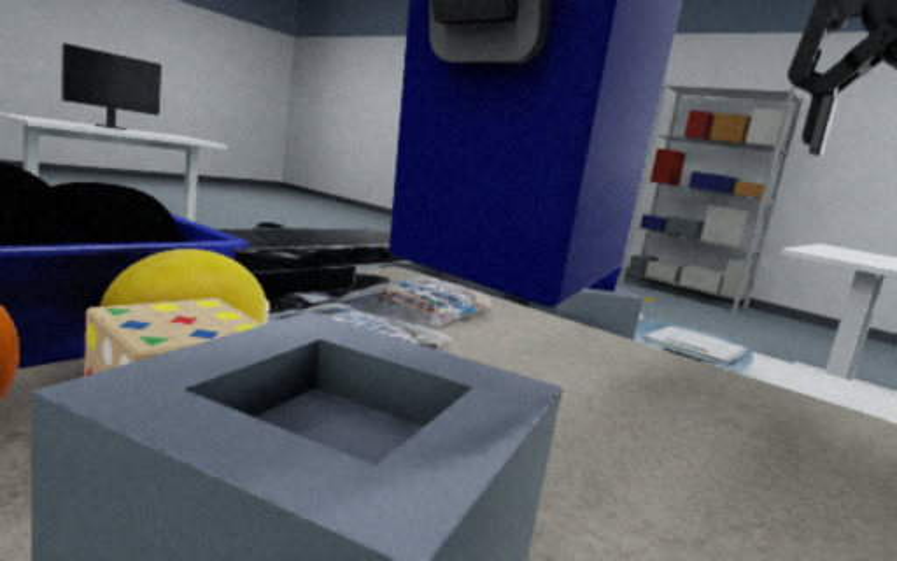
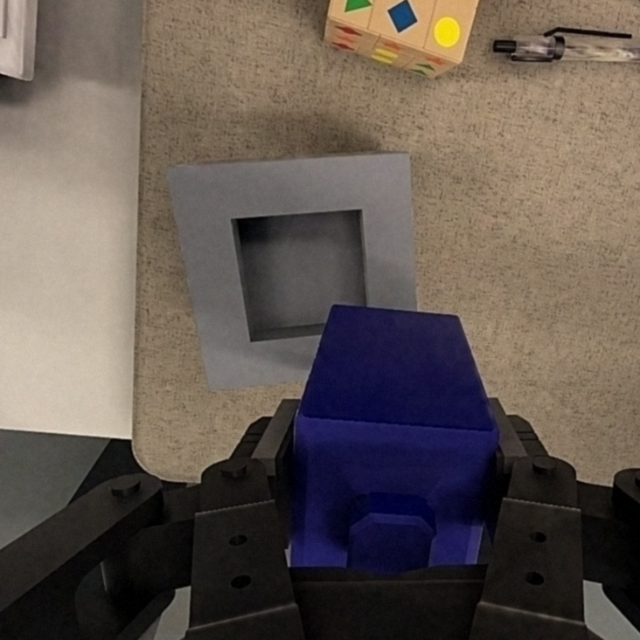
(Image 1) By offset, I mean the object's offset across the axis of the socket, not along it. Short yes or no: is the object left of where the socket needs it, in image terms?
No
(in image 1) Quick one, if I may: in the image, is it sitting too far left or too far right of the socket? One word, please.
right
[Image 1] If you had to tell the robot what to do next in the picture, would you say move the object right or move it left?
I'd say move it left.
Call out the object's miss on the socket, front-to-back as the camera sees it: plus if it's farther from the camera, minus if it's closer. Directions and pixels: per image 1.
+14 mm
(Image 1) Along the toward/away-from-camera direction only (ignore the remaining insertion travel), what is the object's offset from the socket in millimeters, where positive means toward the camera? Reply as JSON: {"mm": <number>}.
{"mm": -14}
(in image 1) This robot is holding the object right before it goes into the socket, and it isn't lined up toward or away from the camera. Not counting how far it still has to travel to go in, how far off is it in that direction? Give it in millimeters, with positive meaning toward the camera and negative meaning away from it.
-14 mm
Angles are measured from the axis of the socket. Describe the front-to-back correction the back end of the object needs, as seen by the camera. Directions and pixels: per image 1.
Leaning away from the camera
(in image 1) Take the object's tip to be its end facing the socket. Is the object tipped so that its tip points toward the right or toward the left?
Its tip points toward the right.
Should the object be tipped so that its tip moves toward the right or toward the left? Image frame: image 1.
Its tip should move toward the left.
